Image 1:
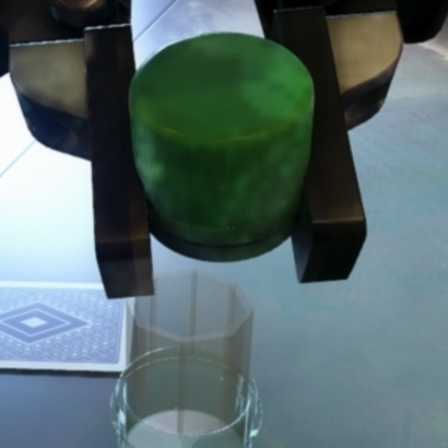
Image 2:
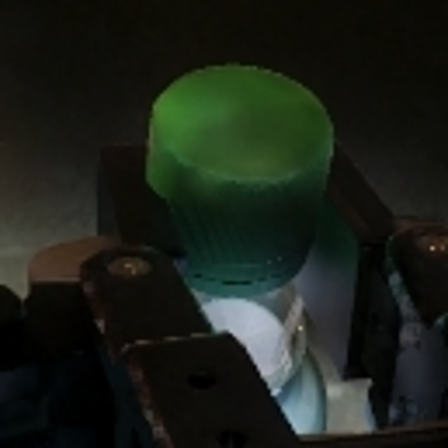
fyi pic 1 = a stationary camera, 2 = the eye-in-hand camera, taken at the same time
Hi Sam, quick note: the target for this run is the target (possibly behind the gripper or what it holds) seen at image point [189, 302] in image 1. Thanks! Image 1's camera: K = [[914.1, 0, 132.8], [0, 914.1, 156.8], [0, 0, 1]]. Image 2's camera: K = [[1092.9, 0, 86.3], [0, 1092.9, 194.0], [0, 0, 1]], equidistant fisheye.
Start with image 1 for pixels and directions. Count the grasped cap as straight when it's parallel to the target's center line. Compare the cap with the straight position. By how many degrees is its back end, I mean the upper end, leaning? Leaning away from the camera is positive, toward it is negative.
-17°
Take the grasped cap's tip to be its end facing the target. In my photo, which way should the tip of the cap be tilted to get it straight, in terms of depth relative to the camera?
Toward the camera
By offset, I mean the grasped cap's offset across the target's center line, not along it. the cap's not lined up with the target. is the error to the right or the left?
to the right
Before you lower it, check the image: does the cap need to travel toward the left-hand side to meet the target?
Yes
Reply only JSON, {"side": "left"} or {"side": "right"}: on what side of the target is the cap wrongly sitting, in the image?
{"side": "right"}
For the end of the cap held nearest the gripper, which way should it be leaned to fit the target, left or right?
right
